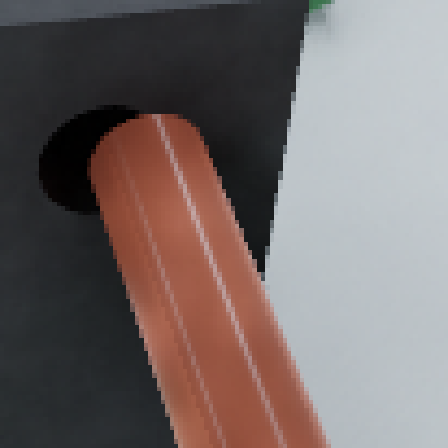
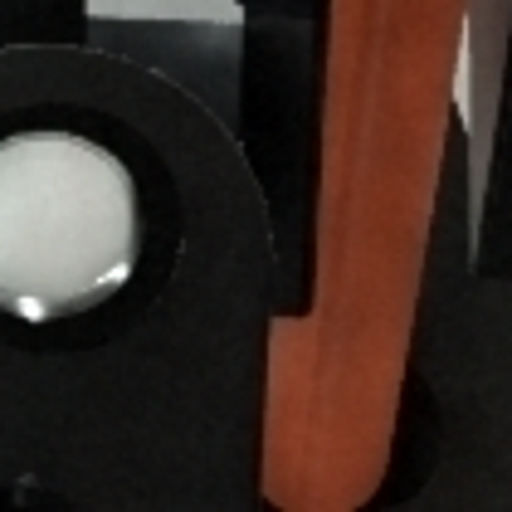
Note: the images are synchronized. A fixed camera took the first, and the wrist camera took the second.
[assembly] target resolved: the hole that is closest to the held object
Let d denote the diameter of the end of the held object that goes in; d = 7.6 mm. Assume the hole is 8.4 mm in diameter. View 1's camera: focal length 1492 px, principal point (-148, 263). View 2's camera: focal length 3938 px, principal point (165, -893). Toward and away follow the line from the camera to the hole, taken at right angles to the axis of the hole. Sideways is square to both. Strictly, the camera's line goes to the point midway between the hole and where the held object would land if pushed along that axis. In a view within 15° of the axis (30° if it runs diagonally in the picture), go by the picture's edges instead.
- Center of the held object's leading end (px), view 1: (146, 160)
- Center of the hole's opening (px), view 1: (101, 161)
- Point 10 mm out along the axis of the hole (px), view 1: (144, 256)
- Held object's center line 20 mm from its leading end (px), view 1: (235, 396)
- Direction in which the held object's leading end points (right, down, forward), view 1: [-0.11, -0.69, 0.71]
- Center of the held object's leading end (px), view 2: (316, 446)
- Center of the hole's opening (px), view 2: (362, 429)
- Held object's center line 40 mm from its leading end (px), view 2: (363, 84)
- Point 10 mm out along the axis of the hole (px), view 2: (378, 370)
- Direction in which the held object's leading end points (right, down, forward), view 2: [-0.02, 0.65, 0.76]
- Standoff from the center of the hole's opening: 0.8 mm
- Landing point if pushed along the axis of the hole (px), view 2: (315, 451)
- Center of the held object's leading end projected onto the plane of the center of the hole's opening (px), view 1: (142, 153)
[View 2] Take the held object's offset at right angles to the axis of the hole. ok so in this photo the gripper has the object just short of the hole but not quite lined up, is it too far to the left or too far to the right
too far to the left
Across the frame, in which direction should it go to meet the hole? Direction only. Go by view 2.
right
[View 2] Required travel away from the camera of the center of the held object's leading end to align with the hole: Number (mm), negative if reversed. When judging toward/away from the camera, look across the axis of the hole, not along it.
1.7
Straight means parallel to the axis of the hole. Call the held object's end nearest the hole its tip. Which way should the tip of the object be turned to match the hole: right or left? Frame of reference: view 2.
Left
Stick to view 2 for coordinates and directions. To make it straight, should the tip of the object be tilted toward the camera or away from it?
The tip should be tilted 6° away from the camera.
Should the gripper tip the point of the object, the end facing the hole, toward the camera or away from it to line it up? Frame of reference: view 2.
Away from it
